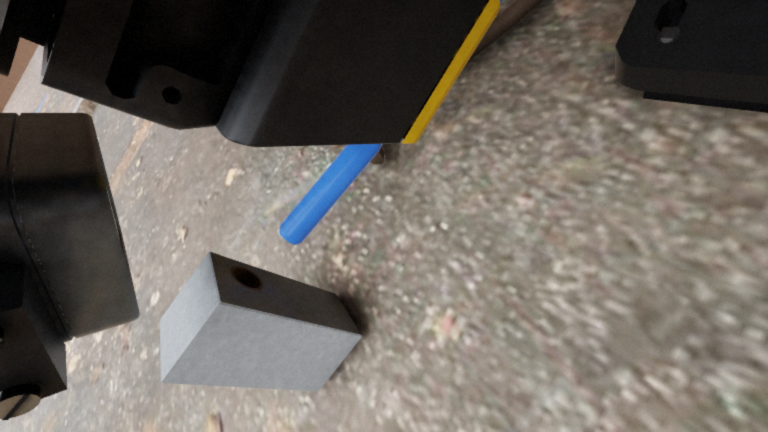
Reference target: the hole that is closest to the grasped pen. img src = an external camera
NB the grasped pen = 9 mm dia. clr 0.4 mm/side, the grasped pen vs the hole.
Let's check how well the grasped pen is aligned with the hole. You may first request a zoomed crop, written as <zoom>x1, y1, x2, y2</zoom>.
<zoom>160, 170, 340, 350</zoom>
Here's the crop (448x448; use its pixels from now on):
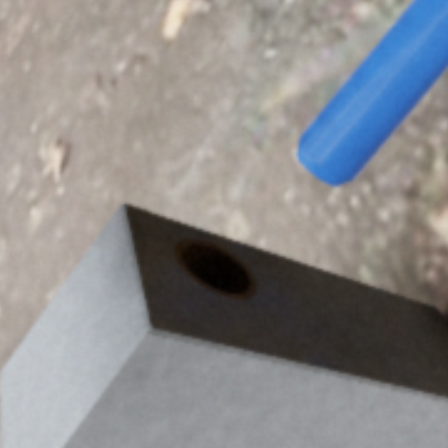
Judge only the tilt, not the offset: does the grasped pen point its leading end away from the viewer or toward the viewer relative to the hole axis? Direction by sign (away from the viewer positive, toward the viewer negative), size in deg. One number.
-2
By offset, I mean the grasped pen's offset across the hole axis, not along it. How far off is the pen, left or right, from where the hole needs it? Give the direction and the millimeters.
2.9 mm right
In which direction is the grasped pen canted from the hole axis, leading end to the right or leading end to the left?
Left
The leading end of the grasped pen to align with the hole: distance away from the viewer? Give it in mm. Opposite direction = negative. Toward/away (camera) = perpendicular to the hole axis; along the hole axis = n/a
-2.7
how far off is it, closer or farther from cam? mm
farther, 2.7 mm
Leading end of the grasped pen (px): (318, 169)
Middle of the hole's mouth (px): (216, 268)
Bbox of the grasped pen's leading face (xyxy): [291, 148, 344, 190]
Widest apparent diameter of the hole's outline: 77 px
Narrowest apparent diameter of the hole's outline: 35 px
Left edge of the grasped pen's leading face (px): (291, 149)
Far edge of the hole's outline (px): (227, 254)
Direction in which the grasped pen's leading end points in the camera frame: [-0.64, 0.76, 0.04]
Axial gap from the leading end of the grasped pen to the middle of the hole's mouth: 17.9 mm
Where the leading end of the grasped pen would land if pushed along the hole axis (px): (241, 273)
